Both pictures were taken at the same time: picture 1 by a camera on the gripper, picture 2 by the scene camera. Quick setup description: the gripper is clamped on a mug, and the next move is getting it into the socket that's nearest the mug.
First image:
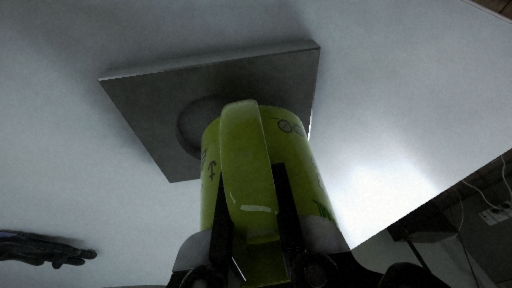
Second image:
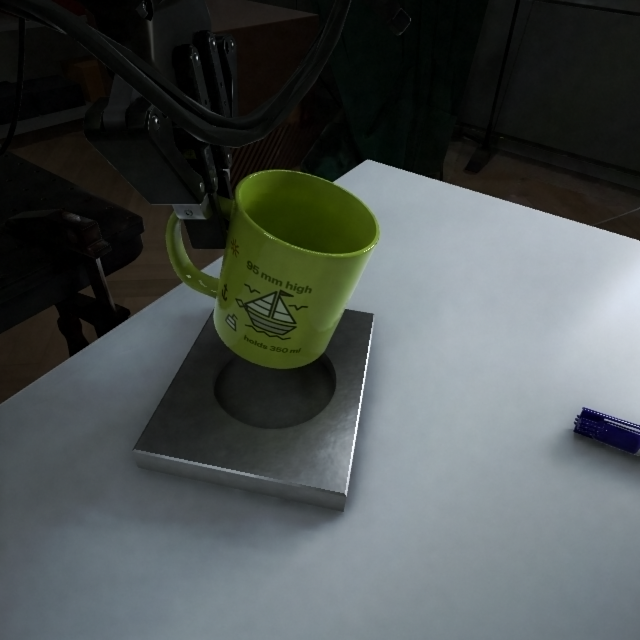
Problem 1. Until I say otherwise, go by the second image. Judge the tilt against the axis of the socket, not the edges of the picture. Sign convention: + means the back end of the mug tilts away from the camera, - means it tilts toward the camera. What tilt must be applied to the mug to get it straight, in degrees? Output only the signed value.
+3

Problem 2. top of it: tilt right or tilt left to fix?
left

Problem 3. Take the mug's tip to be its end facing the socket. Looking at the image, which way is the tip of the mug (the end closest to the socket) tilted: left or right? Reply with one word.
left

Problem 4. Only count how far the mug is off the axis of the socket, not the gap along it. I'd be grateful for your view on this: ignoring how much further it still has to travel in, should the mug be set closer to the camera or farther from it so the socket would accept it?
closer

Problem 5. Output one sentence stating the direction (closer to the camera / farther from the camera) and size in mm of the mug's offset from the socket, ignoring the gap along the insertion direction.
The mug is 30 mm farther from the camera.
